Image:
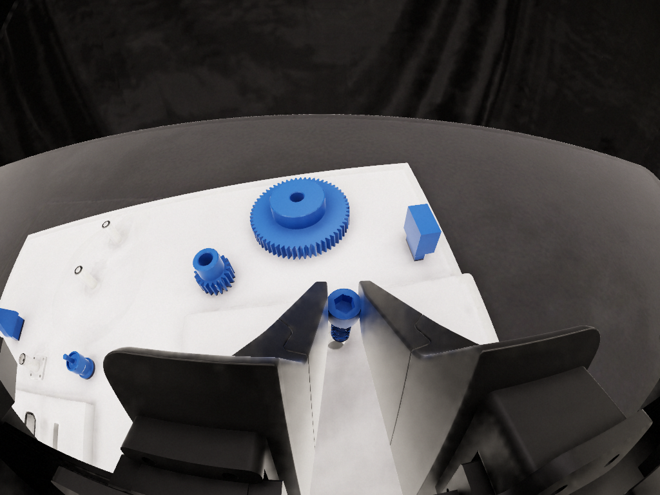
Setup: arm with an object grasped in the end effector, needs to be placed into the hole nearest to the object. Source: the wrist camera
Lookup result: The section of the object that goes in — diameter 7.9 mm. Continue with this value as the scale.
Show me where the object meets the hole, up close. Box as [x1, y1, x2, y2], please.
[290, 280, 390, 380]
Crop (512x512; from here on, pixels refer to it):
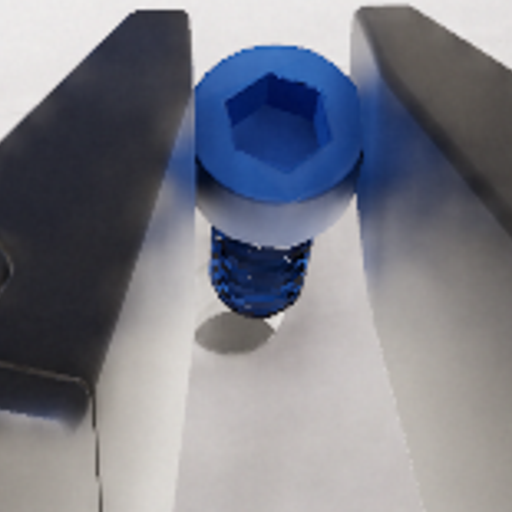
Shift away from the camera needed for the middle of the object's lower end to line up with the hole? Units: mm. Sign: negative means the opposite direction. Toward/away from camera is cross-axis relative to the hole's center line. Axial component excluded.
0.1
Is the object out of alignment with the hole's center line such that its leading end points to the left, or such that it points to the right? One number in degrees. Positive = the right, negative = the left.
-3.8
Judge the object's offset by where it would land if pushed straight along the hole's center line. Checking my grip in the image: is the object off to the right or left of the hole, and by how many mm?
Right, 2.4 mm
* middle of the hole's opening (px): x=230, y=305
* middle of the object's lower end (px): x=257, y=274
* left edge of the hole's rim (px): x=178, y=308
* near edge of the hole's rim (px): x=233, y=353
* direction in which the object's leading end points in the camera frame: [-0.02, 0.62, 0.78]
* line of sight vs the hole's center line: 20.4 degrees
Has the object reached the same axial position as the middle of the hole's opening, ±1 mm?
no
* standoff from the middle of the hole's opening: 7.3 mm
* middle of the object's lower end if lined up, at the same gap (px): x=228, y=275
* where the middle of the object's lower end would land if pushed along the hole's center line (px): x=258, y=304
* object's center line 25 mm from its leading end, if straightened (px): x=251, y=142
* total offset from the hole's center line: 2.4 mm
